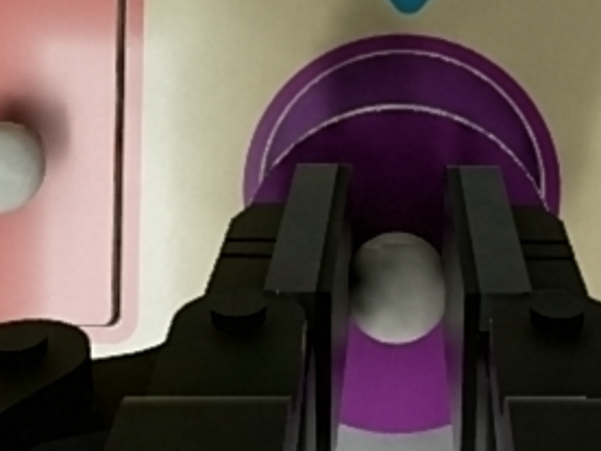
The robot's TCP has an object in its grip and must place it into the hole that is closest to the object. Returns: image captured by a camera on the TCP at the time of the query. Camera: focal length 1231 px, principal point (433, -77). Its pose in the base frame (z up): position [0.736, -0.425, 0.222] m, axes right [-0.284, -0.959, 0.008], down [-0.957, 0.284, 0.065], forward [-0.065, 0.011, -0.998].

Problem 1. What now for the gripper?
Swing the object's back end 5° away from the camera, pivoting on its leading end. Move the object 0.2 cm toward the camera. Then guide it straight in.
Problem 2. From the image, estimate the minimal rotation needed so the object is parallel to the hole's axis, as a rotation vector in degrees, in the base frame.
[-2, -4, 0]
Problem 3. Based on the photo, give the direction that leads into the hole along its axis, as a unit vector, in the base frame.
[0.00, 0.00, -1.00]
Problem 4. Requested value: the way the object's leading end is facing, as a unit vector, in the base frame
[-0.08, 0.03, -1.00]
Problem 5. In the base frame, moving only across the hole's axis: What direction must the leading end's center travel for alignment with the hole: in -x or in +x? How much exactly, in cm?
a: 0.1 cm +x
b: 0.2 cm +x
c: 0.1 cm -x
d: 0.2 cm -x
b
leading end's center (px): (397, 264)
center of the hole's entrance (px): (402, 191)
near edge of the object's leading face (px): (407, 104)
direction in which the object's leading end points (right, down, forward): [-0.02, 0.02, 1.00]
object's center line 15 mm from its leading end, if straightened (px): (395, 306)
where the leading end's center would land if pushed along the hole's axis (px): (401, 205)
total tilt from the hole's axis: 5°
